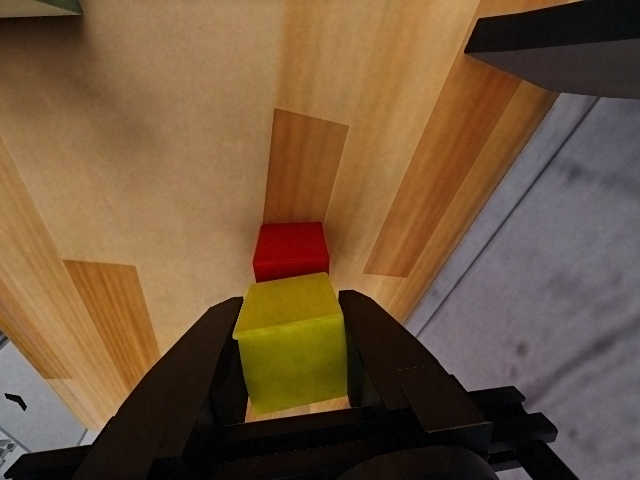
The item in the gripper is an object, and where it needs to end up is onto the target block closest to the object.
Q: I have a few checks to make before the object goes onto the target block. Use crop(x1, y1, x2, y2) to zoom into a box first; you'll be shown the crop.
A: crop(170, 240, 380, 450)
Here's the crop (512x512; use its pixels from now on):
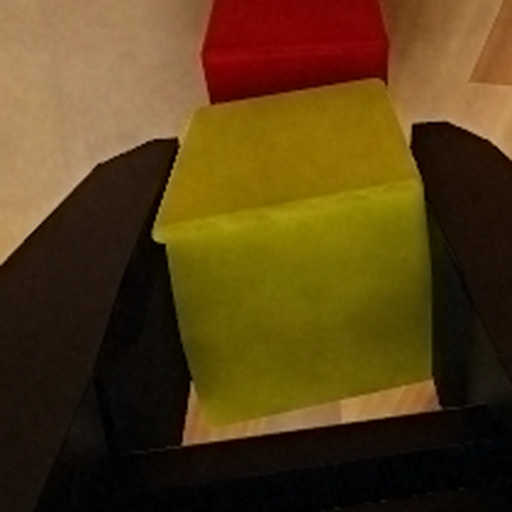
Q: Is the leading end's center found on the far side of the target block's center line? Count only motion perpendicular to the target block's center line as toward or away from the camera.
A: Yes
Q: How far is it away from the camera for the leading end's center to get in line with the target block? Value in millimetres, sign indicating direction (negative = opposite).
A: -4
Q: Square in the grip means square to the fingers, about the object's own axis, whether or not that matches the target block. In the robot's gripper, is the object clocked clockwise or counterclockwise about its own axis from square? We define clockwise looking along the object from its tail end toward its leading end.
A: Counterclockwise
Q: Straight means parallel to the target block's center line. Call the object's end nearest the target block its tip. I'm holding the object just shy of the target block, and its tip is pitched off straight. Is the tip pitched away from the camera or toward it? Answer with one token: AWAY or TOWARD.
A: AWAY
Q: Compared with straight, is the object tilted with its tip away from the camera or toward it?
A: It's tilted with its tip away from the camera.
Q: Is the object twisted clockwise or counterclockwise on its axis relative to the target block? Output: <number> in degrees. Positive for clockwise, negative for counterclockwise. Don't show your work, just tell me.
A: -5
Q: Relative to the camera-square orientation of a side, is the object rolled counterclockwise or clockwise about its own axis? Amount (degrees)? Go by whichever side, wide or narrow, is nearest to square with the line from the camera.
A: Counterclockwise, 6°
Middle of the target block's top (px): [301, 116]
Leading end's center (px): [302, 170]
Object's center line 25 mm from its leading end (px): [308, 286]
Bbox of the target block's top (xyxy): [198, 44, 390, 178]
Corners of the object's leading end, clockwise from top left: [190, 105], [382, 73], [401, 226], [227, 260]
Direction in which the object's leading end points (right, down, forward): [-0.13, -0.28, 0.95]
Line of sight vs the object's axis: 33°
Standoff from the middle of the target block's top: 8 mm
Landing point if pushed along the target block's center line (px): [301, 134]
